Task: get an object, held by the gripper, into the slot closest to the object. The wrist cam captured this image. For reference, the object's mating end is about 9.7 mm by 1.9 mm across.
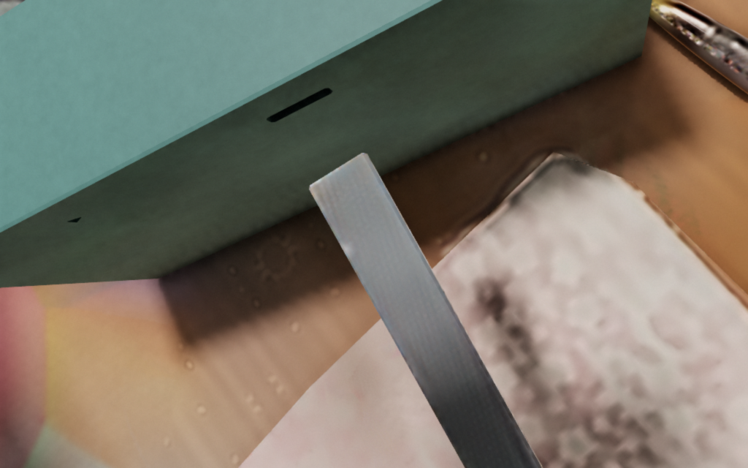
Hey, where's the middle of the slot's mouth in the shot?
(299, 105)
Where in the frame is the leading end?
(336, 168)
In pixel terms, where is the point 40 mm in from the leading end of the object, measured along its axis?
(477, 419)
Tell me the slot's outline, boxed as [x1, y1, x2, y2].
[266, 87, 332, 122]
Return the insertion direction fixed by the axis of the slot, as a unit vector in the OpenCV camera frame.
[-0.36, -0.92, 0.14]
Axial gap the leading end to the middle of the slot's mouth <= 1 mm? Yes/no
No
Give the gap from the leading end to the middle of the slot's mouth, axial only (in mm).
12 mm
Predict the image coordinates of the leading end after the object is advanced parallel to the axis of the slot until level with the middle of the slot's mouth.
(307, 93)
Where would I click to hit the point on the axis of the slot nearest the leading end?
(327, 178)
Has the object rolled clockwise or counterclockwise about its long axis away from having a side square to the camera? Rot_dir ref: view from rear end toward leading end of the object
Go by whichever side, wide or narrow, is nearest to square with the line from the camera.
Counterclockwise
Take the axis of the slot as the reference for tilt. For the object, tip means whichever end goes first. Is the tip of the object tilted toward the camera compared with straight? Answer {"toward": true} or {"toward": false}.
{"toward": true}
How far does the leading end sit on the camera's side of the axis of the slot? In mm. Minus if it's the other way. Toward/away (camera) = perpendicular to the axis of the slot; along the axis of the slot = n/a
3
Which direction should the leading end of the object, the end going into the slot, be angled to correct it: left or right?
right
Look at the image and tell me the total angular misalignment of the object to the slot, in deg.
11 degrees
